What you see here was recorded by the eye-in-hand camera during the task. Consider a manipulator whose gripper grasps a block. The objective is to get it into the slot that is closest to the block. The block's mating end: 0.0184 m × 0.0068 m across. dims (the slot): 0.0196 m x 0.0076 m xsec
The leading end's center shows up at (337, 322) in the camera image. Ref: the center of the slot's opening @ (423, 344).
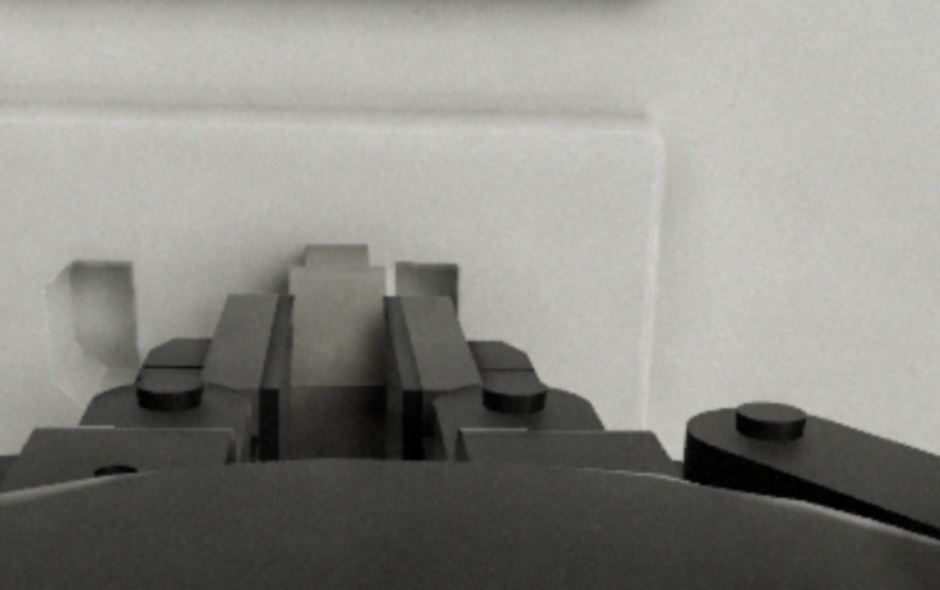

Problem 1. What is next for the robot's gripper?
Swing the block's rear end 6° to the left, pivoting on its leading end. Move the block 10 mm to the right and 1 mm away from the viewer. Then slide it straight in.
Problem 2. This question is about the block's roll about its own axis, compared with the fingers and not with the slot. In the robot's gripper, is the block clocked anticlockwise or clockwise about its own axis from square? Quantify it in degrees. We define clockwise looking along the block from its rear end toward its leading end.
1° anticlockwise
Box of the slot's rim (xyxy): [389, 262, 458, 422]
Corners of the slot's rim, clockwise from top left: (389, 262), (458, 264), (455, 422), (389, 420)
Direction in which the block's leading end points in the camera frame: [-0.04, -0.43, 0.90]
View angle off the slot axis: 25°
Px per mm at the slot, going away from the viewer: 8.1
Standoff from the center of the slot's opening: 1 mm
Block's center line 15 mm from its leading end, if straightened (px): (323, 383)
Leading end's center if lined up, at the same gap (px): (422, 348)
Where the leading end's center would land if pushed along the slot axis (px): (337, 318)
